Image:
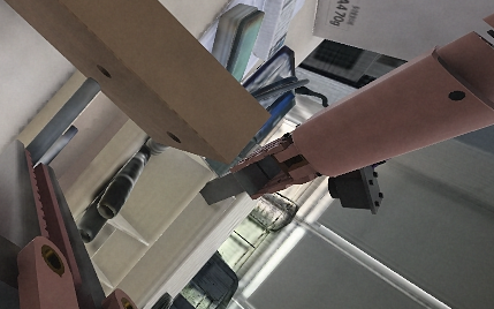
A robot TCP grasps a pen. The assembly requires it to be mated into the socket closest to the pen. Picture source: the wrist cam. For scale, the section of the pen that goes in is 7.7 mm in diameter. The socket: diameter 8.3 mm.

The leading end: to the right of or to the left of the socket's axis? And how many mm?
0 mm
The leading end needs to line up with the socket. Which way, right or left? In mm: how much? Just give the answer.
0 mm
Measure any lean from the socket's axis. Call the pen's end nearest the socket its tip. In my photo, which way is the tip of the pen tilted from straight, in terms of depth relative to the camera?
Away from the camera
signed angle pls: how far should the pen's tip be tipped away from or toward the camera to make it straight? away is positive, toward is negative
-5°
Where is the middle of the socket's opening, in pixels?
(104, 71)
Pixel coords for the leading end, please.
(95, 82)
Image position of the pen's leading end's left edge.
(88, 76)
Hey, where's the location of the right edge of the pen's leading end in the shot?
(102, 88)
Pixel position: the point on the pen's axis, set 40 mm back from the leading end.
(33, 152)
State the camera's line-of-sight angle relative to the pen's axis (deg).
74°
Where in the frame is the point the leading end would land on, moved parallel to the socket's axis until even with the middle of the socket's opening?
(104, 71)
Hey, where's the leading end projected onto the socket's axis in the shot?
(94, 82)
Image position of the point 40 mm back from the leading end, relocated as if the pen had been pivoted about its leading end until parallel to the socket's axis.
(33, 151)
